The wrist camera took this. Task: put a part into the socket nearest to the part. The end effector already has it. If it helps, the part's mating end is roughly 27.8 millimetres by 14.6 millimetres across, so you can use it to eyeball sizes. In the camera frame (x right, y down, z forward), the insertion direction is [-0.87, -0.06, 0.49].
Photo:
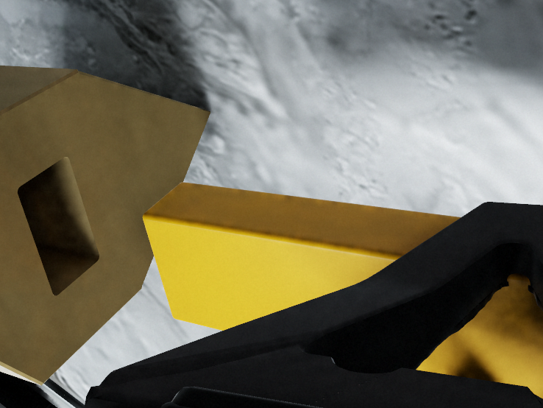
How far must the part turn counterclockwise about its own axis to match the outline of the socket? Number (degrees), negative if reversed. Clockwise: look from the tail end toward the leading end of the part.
0

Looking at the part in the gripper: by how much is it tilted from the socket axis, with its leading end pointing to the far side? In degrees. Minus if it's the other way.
1

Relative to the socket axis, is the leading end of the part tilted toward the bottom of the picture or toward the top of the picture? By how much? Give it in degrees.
0°

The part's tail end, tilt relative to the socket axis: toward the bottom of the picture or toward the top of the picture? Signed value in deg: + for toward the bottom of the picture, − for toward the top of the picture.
0

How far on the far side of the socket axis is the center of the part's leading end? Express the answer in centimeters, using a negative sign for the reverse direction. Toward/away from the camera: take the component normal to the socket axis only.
0.88

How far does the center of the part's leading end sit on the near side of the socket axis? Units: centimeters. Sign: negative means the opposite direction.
-0.88

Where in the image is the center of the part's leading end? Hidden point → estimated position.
(175, 249)

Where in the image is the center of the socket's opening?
(61, 226)

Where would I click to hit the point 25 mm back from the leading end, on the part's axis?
(270, 267)

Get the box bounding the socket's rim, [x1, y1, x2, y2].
[16, 154, 100, 298]

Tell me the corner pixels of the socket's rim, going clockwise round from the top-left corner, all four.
(16, 189), (67, 154), (100, 258), (54, 298)

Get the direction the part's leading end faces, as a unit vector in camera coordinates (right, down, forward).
[-0.86, -0.05, 0.51]

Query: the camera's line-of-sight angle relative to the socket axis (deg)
45

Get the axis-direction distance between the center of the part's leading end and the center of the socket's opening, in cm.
2.69

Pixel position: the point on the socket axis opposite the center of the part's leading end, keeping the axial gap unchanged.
(151, 243)
